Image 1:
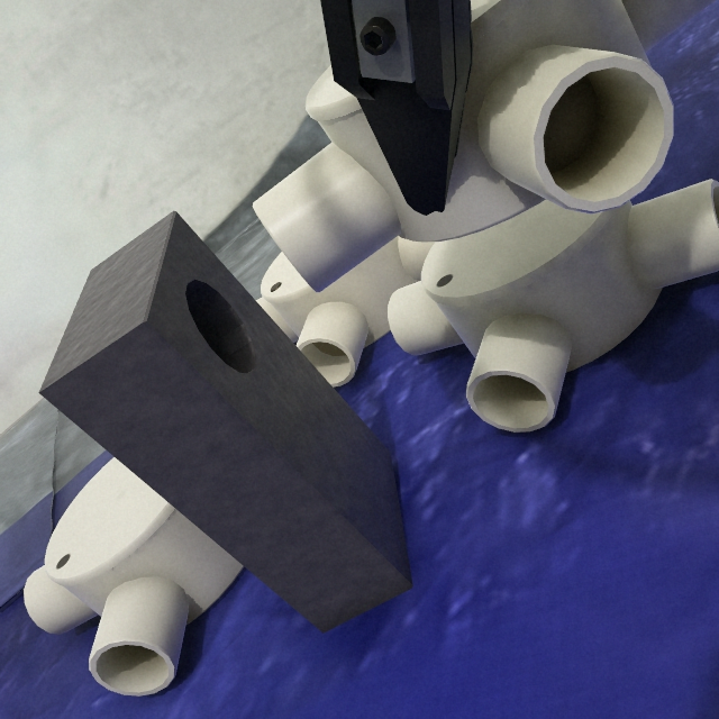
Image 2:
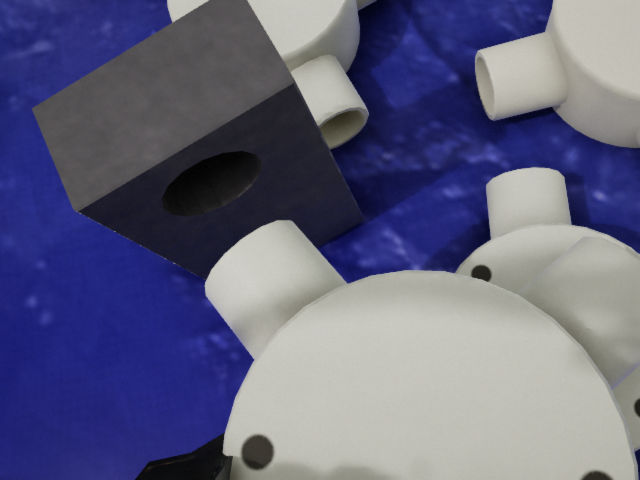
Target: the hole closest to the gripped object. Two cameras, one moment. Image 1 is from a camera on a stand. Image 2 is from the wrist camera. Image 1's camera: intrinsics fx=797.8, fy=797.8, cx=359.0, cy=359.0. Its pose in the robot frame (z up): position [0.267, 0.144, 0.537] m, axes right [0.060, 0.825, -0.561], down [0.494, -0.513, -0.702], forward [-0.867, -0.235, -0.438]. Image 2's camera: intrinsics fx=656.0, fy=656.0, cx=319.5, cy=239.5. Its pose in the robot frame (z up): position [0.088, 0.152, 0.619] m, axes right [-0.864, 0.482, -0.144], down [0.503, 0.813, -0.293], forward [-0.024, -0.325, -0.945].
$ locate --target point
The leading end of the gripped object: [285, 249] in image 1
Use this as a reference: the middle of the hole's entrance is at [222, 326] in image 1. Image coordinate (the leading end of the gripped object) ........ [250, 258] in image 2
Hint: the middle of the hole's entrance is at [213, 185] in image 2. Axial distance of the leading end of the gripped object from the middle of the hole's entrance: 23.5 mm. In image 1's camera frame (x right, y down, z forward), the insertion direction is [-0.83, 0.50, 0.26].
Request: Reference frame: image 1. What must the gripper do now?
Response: Swing the gripped object's tail end 3 deg toward the bottom of the picture and 11 deg to the near side, pivoting on its leading end. Shift the gripped object 7 mm toward the bottom of the picture and 1 mm to the far side. Then push it straight in.
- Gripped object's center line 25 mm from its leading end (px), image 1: [375, 181]
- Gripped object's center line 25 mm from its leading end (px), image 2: [322, 346]
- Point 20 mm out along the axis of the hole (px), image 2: [248, 255]
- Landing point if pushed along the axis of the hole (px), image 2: [207, 172]
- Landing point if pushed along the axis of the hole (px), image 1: [203, 303]

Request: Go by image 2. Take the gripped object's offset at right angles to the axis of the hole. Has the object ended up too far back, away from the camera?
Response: No

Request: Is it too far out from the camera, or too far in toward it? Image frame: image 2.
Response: Too far in toward the camera, 7 mm.
